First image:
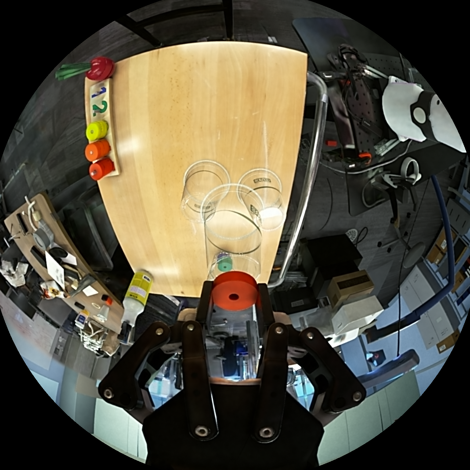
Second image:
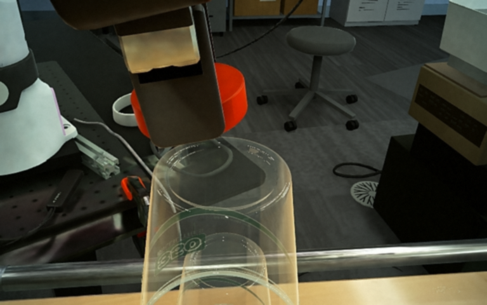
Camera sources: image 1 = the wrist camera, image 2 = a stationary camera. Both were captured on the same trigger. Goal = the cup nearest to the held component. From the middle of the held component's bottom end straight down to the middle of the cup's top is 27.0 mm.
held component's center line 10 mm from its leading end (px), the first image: (234, 296)
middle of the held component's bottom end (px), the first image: (234, 287)
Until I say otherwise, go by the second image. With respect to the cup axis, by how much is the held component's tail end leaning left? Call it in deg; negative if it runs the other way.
9
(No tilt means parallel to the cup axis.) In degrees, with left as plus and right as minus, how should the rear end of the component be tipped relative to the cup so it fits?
-9°
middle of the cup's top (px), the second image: (222, 175)
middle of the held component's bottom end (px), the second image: (193, 113)
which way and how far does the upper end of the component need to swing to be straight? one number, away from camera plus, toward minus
+2°
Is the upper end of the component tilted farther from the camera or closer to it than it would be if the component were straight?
closer
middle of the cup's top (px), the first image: (234, 270)
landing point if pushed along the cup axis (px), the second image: (195, 178)
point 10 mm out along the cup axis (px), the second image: (222, 153)
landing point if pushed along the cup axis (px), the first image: (233, 263)
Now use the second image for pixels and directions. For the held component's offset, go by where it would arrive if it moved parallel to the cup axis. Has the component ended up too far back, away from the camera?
No
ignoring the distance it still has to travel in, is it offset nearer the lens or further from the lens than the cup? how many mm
nearer the lens, 1.2 mm
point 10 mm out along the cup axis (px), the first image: (234, 278)
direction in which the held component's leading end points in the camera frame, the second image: [0.12, 0.81, 0.57]
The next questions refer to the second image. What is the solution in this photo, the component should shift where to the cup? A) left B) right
B
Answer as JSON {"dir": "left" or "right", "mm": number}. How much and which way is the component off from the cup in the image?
{"dir": "left", "mm": 10.2}
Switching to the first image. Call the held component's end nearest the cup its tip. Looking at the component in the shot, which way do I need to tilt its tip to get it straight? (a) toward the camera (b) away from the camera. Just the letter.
a
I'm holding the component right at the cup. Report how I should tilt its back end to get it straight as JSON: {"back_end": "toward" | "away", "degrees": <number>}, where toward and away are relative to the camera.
{"back_end": "away", "degrees": 9}
